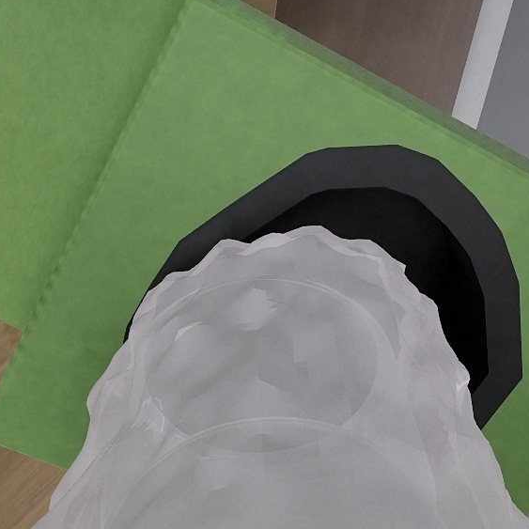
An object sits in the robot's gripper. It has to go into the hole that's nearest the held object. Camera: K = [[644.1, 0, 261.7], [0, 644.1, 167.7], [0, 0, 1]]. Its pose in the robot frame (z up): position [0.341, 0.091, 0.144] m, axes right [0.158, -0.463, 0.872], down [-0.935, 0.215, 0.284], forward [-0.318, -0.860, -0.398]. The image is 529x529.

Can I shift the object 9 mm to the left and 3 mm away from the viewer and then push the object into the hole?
Not yet. That move goes the wrong way. Tilt the object's rear end 6.9 degrees toward the viewer, pivoting on its leading end. Move the object 9 mm to the right and 3 mm away from the viewer. Then slide it straight in.

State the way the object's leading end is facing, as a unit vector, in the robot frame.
[0.12, -0.85, -0.52]

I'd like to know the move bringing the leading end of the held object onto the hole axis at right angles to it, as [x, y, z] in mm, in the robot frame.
[-0.1, -5.1, 8.6]
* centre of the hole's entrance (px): (332, 353)
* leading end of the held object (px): (276, 363)
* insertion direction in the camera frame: [-0.04, -0.33, 0.94]
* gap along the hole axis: 5 mm
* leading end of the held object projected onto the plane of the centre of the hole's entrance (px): (275, 346)
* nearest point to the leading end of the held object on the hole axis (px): (336, 370)
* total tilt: 7.0 degrees
